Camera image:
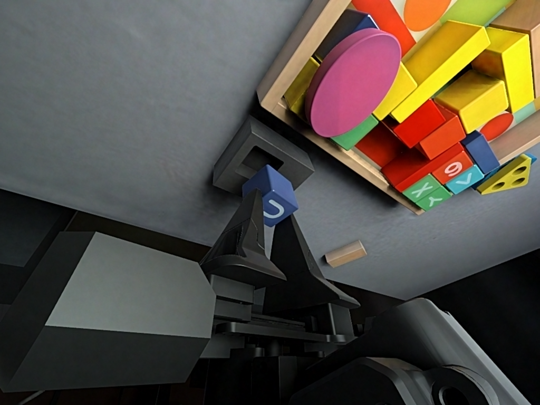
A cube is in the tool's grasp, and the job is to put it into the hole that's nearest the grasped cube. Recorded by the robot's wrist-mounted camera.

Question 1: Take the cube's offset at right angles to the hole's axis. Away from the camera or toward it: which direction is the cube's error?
Away from the camera.

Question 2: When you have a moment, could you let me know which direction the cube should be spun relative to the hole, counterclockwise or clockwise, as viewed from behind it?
Counterclockwise

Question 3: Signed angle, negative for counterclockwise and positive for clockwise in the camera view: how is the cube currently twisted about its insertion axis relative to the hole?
9.1°

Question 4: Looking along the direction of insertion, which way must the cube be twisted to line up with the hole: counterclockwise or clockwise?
counterclockwise

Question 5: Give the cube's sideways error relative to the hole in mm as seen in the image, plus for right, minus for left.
+3 mm

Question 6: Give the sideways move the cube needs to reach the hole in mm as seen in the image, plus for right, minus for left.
-3 mm
